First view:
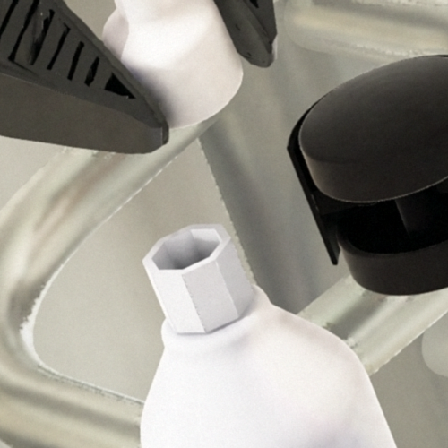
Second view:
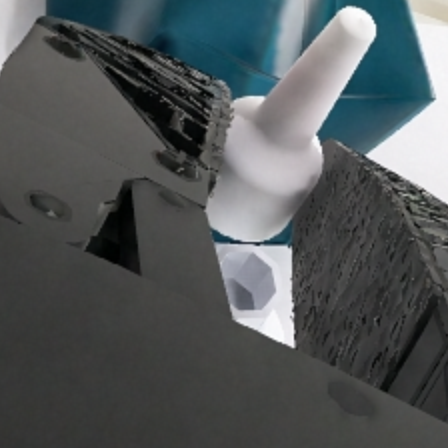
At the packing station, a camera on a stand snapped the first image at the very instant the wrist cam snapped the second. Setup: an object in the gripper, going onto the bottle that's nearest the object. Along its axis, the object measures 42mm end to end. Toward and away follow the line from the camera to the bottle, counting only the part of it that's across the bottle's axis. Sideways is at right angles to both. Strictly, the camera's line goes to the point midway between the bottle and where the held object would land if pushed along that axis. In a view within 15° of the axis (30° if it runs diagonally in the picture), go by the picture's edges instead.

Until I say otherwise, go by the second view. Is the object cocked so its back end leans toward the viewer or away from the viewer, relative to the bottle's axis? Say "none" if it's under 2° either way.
away
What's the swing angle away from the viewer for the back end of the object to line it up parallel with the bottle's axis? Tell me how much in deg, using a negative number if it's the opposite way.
-10
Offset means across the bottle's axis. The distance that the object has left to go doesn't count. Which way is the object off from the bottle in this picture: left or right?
left
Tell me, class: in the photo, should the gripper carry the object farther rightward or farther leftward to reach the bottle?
It should carry it farther rightward.
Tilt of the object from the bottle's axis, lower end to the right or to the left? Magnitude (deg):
left, 2°
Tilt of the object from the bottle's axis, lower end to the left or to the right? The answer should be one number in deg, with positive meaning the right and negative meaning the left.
-2
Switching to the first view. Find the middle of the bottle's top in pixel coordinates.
[186, 249]
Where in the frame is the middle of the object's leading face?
[185, 91]
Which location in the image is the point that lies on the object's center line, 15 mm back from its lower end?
[155, 18]
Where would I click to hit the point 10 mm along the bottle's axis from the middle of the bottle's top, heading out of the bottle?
[164, 197]
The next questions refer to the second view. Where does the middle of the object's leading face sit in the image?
[234, 193]
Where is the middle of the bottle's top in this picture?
[245, 280]
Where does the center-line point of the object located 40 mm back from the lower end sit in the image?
[352, 29]
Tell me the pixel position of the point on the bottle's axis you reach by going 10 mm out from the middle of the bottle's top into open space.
[264, 255]
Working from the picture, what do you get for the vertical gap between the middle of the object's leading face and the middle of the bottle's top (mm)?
24 mm
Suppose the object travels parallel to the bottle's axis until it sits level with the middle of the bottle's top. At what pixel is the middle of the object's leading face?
[193, 258]
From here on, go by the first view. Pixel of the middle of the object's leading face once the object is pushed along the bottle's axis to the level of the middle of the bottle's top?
[235, 215]
